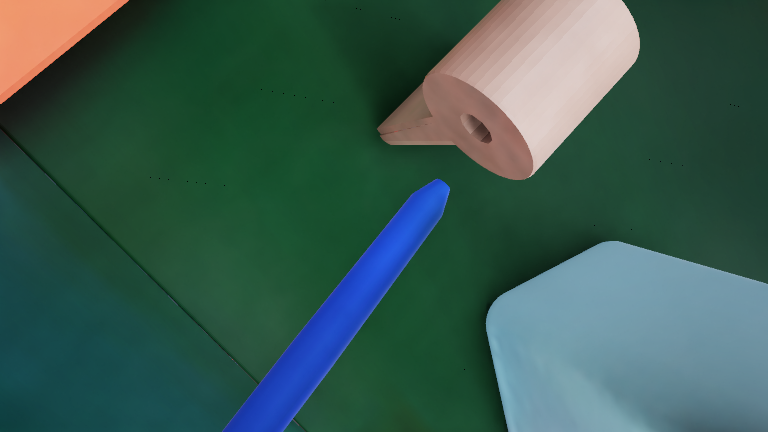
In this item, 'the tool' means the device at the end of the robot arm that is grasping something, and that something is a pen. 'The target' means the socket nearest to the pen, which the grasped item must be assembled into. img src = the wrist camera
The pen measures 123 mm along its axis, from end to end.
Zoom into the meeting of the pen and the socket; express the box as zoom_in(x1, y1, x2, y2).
zoom_in(310, 80, 590, 360)
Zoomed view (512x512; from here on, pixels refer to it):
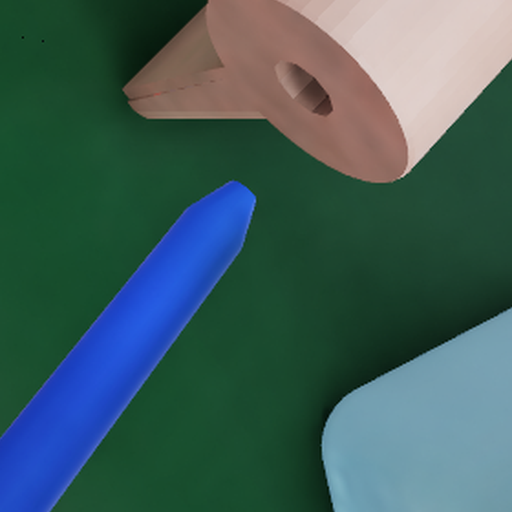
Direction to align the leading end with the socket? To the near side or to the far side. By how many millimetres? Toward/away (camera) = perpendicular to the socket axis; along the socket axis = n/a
Far side, 3.3 mm
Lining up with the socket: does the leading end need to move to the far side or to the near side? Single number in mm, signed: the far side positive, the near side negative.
+3.3
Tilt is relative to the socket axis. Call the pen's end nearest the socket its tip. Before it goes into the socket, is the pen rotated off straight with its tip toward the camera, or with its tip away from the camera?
It's rotated with its tip away from the camera.
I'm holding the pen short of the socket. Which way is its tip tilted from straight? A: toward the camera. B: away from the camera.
B
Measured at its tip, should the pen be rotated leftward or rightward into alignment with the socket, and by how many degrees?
Rightward, 5°
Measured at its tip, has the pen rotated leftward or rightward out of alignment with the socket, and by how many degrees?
Leftward, 5°
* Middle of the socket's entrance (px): [303, 88]
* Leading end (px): [242, 191]
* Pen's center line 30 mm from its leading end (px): [52, 438]
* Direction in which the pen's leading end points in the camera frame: [0.60, -0.76, 0.26]
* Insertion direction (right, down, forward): [0.67, -0.70, 0.23]
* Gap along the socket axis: 13.5 mm
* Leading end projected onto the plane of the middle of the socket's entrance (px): [331, 96]
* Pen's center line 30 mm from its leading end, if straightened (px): [28, 418]
